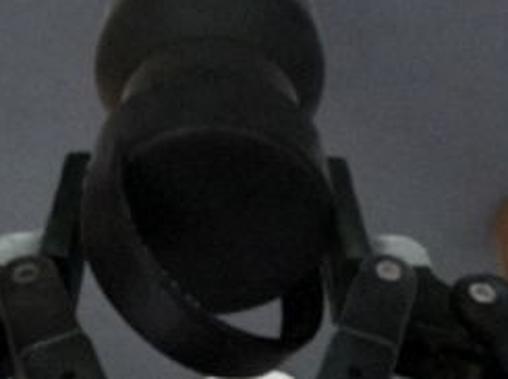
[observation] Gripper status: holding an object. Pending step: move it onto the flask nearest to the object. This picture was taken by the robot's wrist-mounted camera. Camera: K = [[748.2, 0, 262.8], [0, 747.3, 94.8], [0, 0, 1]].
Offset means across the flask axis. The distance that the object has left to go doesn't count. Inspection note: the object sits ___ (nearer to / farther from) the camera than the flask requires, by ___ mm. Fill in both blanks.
Nearer to, 3.5 mm
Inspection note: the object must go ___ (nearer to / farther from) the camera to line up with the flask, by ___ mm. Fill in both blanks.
Farther from, 3.5 mm
